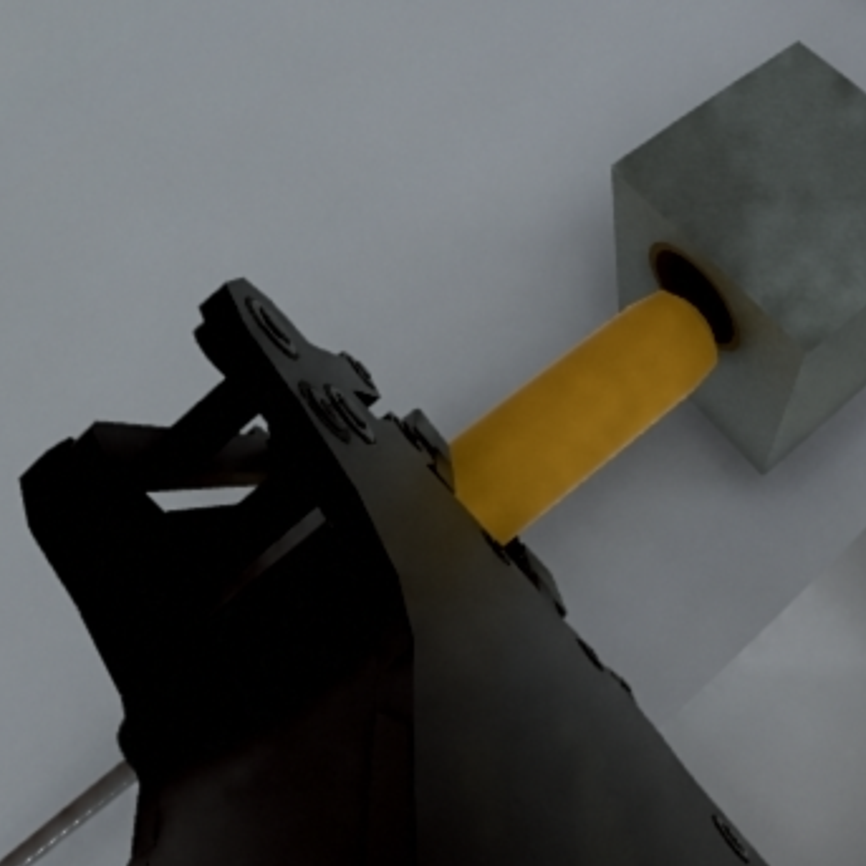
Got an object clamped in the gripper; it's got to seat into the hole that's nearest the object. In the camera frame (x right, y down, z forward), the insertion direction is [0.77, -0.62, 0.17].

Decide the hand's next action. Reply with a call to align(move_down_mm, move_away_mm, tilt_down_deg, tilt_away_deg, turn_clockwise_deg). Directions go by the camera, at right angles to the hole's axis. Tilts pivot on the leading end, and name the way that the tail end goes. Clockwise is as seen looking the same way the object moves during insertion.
align(-3.4, -0.3, 0, -1, 0)
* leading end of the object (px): (694, 322)
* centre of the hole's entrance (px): (693, 297)
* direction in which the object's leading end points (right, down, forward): [0.77, -0.61, 0.16]
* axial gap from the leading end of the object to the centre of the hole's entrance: 2.5 mm
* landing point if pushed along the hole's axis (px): (705, 313)
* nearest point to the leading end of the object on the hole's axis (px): (682, 306)
